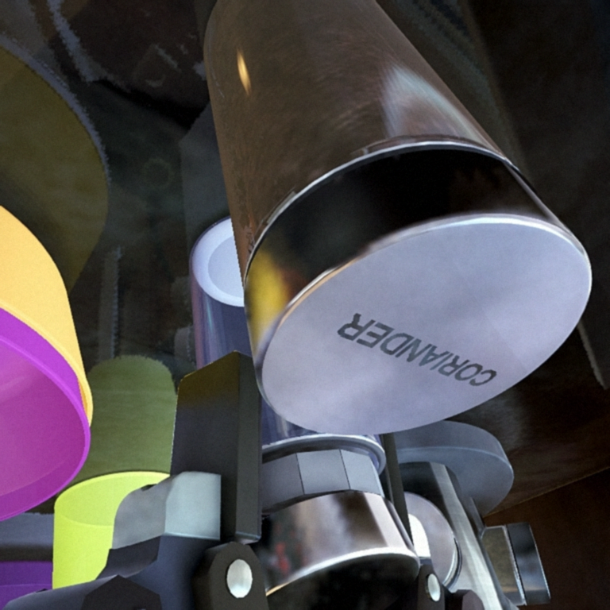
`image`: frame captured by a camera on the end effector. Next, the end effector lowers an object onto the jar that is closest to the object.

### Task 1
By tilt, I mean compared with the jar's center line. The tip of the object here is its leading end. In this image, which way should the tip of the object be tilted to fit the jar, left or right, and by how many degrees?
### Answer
Right, 8 degrees
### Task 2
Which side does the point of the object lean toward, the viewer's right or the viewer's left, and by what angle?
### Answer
The viewer's left, 8°
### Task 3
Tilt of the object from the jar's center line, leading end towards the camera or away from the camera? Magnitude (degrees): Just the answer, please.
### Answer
away, 7 deg
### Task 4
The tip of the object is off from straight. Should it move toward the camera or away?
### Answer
toward
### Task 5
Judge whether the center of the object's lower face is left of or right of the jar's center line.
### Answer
left
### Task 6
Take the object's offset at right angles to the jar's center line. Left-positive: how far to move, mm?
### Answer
-1.6 mm
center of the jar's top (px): [307, 525]
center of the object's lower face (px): [304, 549]
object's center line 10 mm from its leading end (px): [320, 597]
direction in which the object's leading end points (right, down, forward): [-0.32, -0.62, 0.71]
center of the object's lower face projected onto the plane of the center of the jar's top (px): [300, 527]
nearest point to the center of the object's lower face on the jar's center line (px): [311, 547]
